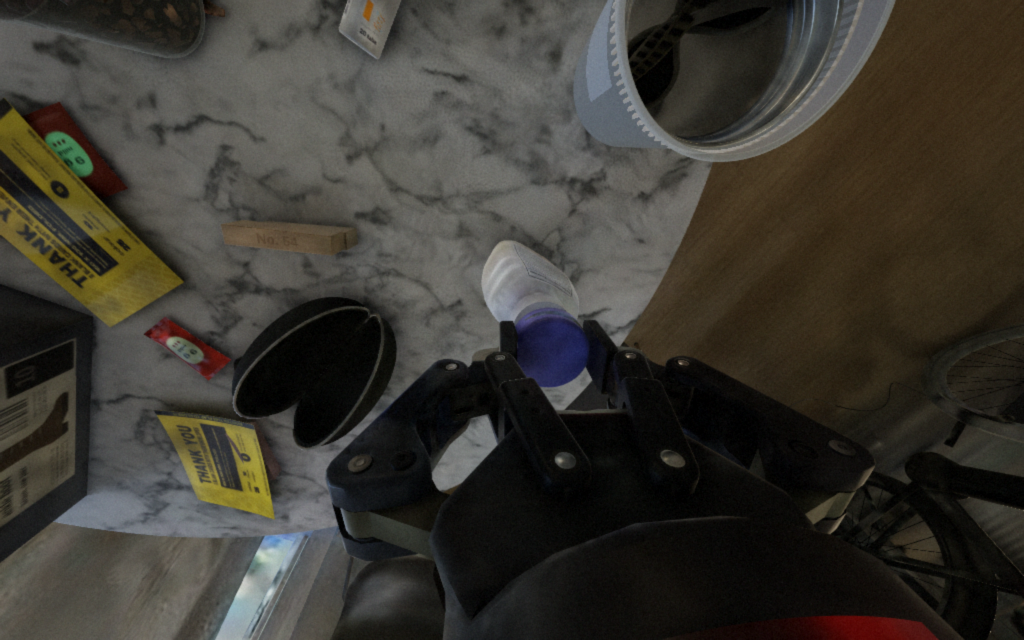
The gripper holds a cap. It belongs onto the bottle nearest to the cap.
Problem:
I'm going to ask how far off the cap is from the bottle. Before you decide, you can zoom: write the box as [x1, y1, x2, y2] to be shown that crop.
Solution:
[490, 300, 610, 420]
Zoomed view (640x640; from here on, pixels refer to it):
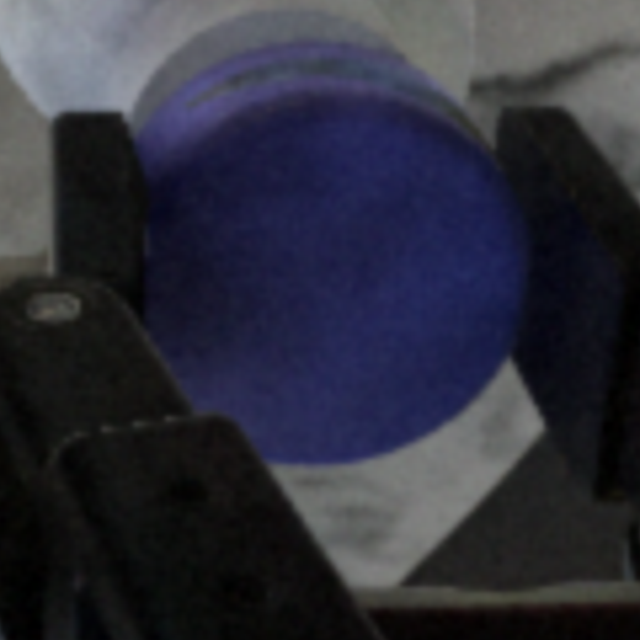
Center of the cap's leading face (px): (304, 223)
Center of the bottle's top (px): (282, 157)
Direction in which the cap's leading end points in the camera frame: [-0.06, -0.41, 0.91]
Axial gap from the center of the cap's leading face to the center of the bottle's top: 18.0 mm
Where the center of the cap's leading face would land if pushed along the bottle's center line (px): (276, 145)
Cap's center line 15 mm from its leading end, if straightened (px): (331, 300)
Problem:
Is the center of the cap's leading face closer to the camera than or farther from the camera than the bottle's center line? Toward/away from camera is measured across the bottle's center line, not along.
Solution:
Closer
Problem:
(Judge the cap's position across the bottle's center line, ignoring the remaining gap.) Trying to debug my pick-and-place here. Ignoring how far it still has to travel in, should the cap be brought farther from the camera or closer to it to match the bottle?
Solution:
Farther
